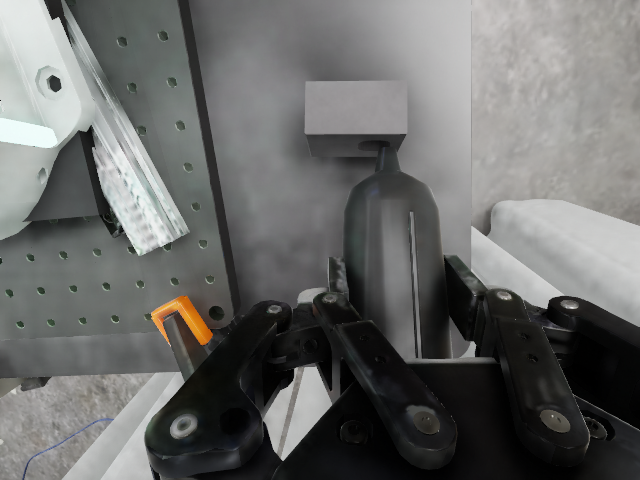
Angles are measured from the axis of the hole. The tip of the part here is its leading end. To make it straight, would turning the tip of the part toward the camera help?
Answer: Yes
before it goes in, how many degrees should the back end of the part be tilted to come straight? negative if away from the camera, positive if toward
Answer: -13°
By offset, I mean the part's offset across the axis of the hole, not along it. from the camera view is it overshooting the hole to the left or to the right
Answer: to the right
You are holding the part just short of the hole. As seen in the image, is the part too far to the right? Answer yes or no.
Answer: Yes
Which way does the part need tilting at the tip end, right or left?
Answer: Right
